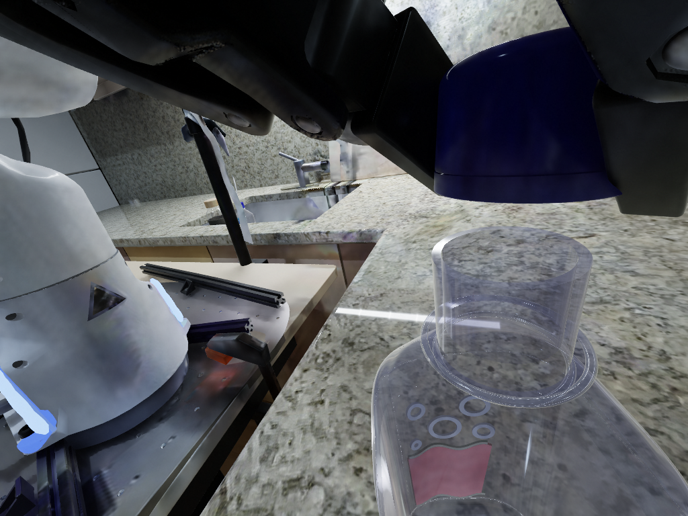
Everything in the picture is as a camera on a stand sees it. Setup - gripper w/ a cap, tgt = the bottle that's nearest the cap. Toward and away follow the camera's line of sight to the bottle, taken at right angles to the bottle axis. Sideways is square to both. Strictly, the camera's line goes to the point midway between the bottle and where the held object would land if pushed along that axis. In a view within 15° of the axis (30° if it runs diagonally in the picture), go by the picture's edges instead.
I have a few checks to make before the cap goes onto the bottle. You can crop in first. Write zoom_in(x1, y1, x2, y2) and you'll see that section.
zoom_in(308, 30, 688, 410)
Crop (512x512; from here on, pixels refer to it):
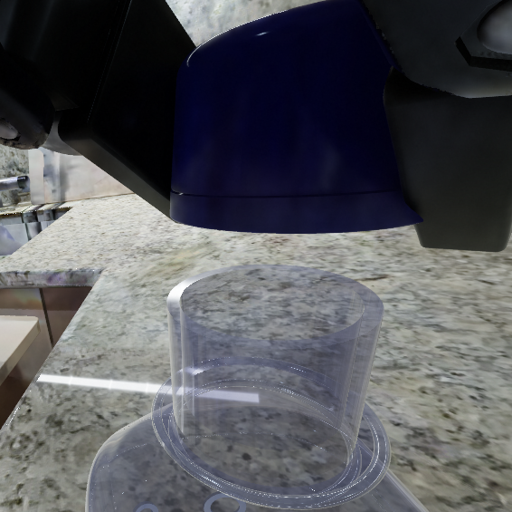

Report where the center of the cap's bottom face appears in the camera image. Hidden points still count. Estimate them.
x=282, y=213

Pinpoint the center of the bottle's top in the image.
x=262, y=298

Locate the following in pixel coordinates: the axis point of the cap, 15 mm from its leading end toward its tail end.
x=298, y=95

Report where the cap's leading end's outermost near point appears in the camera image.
x=284, y=234

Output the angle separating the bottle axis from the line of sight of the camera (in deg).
63.8

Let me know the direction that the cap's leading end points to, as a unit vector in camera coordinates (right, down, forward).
[0.08, 0.93, 0.36]

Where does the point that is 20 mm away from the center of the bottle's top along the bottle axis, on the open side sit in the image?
x=271, y=142

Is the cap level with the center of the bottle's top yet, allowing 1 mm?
no

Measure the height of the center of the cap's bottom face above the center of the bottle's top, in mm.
9

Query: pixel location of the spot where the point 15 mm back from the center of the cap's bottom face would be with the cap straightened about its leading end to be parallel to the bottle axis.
x=291, y=96

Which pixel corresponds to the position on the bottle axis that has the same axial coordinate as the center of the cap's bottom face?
x=266, y=235

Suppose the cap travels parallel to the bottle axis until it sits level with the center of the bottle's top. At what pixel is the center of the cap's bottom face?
x=278, y=270

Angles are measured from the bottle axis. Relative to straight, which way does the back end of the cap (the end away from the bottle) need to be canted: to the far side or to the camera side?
Camera side

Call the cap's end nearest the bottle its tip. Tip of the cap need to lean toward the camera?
No

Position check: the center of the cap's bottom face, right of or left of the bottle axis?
right

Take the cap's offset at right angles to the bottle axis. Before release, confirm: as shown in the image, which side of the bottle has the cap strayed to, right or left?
Right

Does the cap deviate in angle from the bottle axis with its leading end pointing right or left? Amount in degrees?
3.3 deg left

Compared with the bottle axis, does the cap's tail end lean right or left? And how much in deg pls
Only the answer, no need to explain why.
3.3 deg right

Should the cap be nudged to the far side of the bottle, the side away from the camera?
No

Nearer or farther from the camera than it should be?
farther
